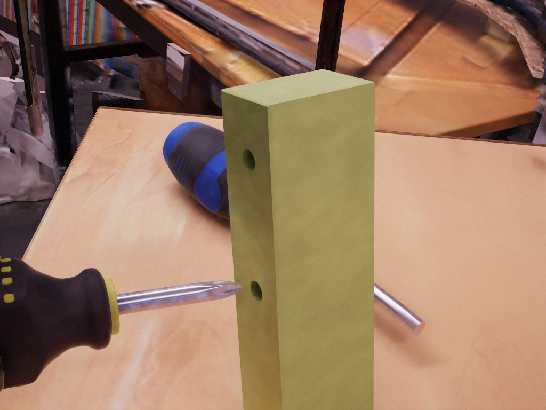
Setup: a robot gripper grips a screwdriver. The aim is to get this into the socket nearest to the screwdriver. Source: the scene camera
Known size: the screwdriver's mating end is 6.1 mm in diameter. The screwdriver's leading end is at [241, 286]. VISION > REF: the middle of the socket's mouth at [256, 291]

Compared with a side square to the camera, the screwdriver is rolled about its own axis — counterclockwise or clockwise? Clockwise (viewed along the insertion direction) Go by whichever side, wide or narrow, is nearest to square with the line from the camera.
Clockwise
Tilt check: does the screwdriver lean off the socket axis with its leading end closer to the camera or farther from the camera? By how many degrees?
Closer, 11°
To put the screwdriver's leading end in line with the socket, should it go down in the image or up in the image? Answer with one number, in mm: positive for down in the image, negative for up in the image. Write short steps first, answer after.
Leading end at [241, 286], socket at [256, 291]
Gap along the axis ≈ 6.1 mm
Pushed straight in, it lands at [258, 280]
Its miss has a component of 9.3 px up in the image
Scale that way ≈ 3.2 px/mm
Offset = 9.3 / 3.2 = 2.9 mm
=> 2.9
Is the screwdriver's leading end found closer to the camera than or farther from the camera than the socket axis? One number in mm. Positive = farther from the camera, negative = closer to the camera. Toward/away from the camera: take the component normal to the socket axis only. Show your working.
Leading end at [241, 286], socket at [256, 291]
Gap along the axis ≈ 6.1 mm
Pushed straight in, it lands at [258, 280]
Its miss has a component of 5.0 px closer to the camera
Scale that way ≈ 1.48 px/mm
Offset = 5.0 / 1.48 = 3.4 mm
=> -3.4
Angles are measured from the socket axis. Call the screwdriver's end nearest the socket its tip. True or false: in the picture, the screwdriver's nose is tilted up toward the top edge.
False
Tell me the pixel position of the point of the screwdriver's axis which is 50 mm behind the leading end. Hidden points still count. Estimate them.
[75, 310]
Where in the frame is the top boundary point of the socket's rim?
[252, 280]
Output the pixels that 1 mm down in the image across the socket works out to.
3.2
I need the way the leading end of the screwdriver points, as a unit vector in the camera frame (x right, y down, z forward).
[0.94, -0.11, 0.32]
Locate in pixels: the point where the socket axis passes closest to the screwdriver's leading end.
[239, 297]
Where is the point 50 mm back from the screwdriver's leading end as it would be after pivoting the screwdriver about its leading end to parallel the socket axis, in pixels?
[88, 340]
